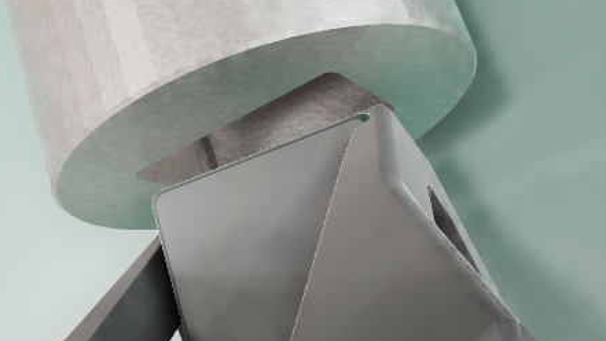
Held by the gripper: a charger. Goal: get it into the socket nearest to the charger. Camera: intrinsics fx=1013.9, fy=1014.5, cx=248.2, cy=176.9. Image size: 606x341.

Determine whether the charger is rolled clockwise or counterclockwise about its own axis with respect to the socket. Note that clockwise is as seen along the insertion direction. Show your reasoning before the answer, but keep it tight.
Across its leading end, its midline runs from (179, 209) to (386, 129)
Matched to the socket, that would run from (188, 212) to (380, 124)
So it's rolled about 10° clockwise
Answer: Clockwise

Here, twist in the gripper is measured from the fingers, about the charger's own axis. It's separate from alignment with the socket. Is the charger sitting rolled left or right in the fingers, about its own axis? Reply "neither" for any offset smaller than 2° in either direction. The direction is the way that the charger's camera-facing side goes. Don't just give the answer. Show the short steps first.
Across its leading end, its midline runs from (179, 209) to (386, 129)
Square in the fingers, that would run from (188, 212) to (380, 124)
So it's rolled about 10° right
Answer: Right

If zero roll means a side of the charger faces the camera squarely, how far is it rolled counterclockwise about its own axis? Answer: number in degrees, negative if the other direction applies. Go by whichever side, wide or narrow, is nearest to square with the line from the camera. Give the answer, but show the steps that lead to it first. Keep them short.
Across its leading end, its midline runs from (179, 209) to (386, 129)
Square to the camera, that would run from (172, 203) to (388, 137)
So it's rolled about 13° counterclockwise
Answer: 13

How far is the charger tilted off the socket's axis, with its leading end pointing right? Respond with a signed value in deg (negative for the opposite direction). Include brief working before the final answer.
Leading end at (280, 170)
10 mm back along its center line: (299, 233)
If it were straight, that would be at (301, 232)
The difference has a component of 2.3 px left
At about 6.96 px/mm, that's 2.3 / 6.96 = 0.3 mm
Its rear end leans asin(0.3 / 10) = 2° that way, so its leading end points right
Answer: 2

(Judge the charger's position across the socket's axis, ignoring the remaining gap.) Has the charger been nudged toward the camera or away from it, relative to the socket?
Toward it

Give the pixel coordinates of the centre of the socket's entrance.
(269, 142)

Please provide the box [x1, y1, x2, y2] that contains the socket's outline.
[129, 69, 400, 200]

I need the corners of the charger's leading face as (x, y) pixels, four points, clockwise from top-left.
(144, 191), (367, 104), (402, 151), (209, 224)

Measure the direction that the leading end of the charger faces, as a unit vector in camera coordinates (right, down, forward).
[-0.27, -0.91, 0.32]

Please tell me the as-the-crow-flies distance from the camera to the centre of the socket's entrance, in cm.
15.3 cm

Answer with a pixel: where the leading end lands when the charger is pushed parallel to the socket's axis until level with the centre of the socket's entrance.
(268, 136)

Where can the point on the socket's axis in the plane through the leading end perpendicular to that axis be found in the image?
(280, 176)
